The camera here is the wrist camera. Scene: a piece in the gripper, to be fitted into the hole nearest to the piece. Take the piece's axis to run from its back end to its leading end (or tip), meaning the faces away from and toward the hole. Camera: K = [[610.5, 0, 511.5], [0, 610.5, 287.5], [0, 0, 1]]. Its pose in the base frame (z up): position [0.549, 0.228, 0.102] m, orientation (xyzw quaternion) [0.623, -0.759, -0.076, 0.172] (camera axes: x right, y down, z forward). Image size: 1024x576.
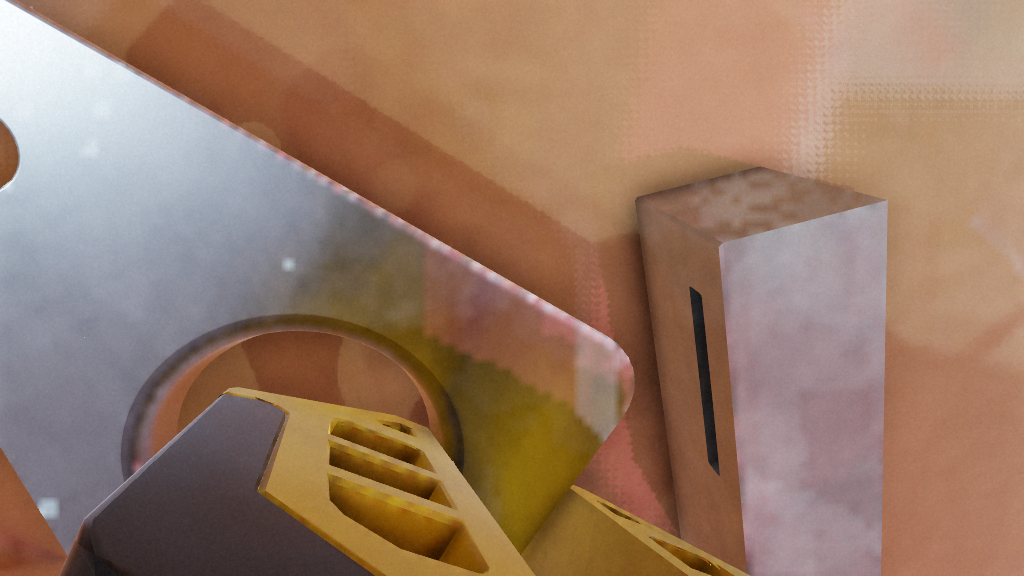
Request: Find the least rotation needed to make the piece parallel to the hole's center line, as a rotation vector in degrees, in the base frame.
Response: [0, 0, 0]
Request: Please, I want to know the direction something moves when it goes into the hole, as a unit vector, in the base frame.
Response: [0.04, -1.00, 0.00]
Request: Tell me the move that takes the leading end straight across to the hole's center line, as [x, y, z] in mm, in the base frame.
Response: [-13.2, -0.5, -11.2]
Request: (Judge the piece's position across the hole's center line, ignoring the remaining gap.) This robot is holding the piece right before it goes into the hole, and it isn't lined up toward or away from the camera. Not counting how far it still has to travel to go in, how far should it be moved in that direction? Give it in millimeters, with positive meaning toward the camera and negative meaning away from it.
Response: -16.7 mm
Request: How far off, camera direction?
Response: 16.7 mm too close to the camera.
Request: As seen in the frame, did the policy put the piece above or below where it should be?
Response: Above
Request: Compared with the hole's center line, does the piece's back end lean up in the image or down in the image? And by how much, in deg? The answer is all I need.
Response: 0.0°
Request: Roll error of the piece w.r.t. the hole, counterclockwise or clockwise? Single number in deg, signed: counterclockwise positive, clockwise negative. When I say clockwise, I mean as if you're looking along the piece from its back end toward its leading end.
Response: 0.0
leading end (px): x=632, y=372
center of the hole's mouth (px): x=705, y=385
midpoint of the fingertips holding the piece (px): x=468, y=483
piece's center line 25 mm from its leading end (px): x=462, y=418
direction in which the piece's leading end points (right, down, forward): [0.97, -0.25, 0.08]
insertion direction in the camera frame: [0.96, -0.25, 0.08]
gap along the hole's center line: 15.3 mm
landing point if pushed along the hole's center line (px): x=732, y=344
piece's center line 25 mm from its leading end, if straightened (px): x=462, y=419
